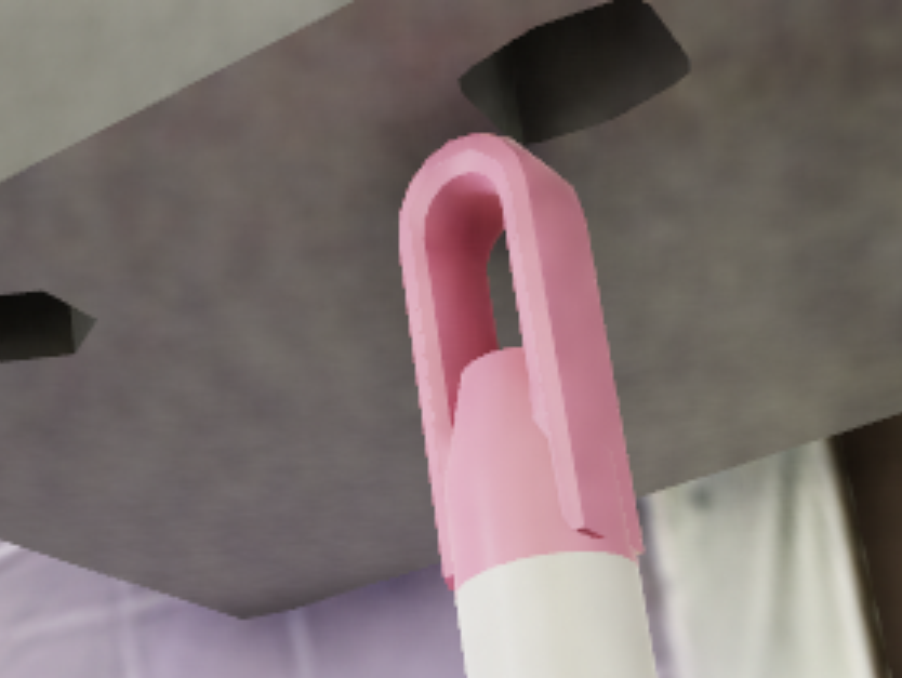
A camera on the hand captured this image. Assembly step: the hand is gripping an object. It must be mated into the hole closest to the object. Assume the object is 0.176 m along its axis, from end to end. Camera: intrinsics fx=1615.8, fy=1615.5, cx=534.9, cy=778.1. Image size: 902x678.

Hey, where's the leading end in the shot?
[481, 158]
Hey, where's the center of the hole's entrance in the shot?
[575, 75]
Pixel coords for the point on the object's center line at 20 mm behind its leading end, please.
[520, 411]
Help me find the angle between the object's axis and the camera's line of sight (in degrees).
58°
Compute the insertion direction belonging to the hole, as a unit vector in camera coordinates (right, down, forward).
[-0.14, -0.97, 0.20]
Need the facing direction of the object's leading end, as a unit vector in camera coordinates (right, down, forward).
[-0.15, -0.97, 0.20]
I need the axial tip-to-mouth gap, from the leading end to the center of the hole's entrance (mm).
3 mm
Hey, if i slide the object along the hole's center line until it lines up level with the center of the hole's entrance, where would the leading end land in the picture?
[475, 119]
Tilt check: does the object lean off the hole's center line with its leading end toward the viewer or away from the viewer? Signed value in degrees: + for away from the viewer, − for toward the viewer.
0
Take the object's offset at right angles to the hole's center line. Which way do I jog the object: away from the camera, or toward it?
toward
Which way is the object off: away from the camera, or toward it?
away
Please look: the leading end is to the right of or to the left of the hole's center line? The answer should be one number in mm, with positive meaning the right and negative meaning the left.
-8
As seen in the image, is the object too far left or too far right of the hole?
Too far left
